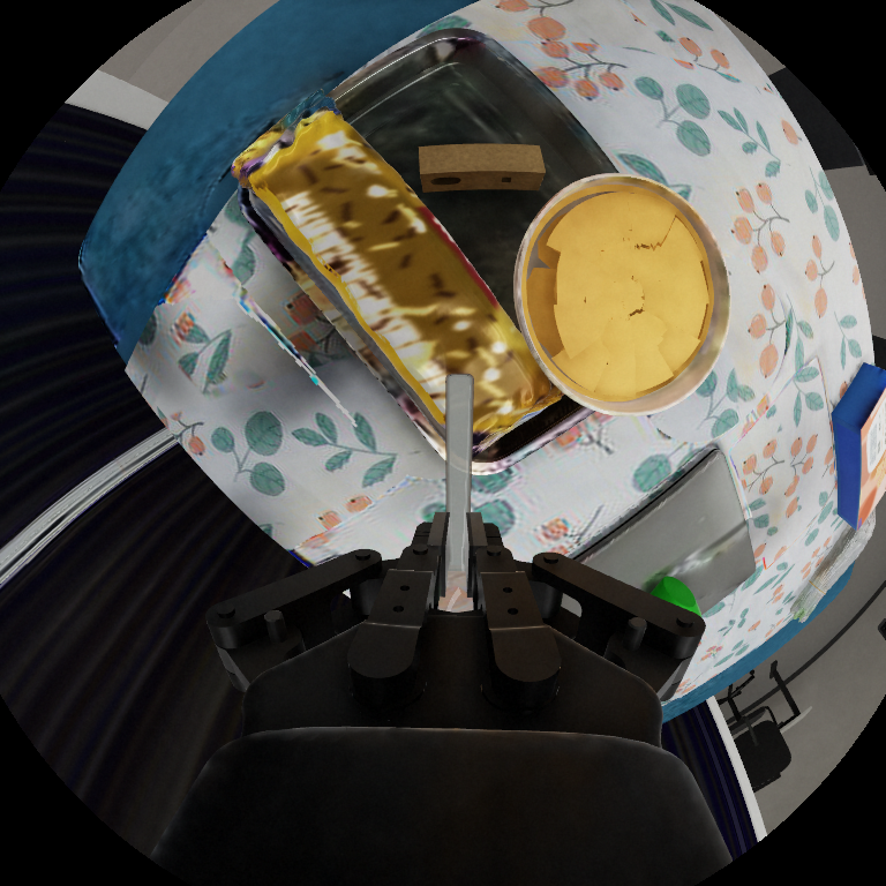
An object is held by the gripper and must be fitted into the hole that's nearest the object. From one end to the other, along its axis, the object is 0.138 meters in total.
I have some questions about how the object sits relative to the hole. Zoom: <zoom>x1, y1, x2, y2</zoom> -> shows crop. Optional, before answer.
<zoom>250, 40, 760, 550</zoom>
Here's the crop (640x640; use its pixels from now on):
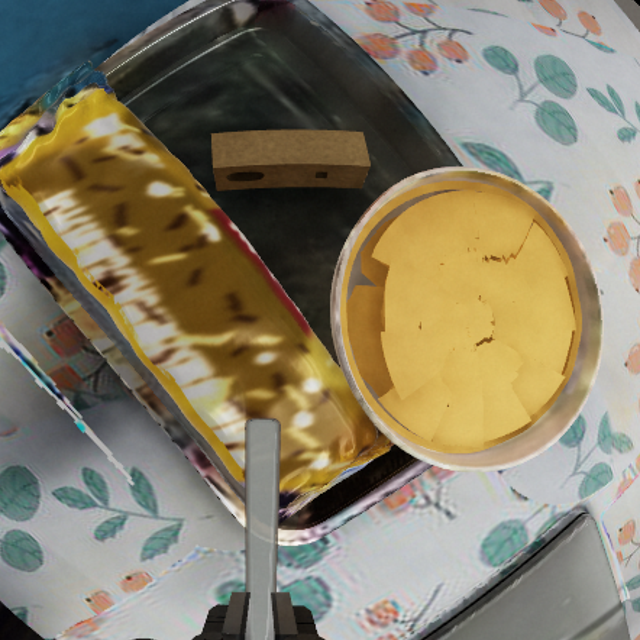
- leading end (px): (262, 418)
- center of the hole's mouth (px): (245, 176)
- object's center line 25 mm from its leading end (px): (262, 492)
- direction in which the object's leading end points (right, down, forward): [0.01, -1.00, -0.10]
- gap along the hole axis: 100.6 mm
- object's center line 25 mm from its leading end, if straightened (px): (267, 492)
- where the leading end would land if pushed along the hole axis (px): (244, 169)
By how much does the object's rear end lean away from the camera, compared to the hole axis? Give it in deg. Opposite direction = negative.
-0.7
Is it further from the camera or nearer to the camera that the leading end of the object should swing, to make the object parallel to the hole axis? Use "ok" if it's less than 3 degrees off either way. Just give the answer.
ok
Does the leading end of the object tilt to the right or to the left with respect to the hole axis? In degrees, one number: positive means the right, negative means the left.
3.7
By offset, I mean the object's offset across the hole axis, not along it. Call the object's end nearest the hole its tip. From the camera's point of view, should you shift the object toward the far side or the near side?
The far side
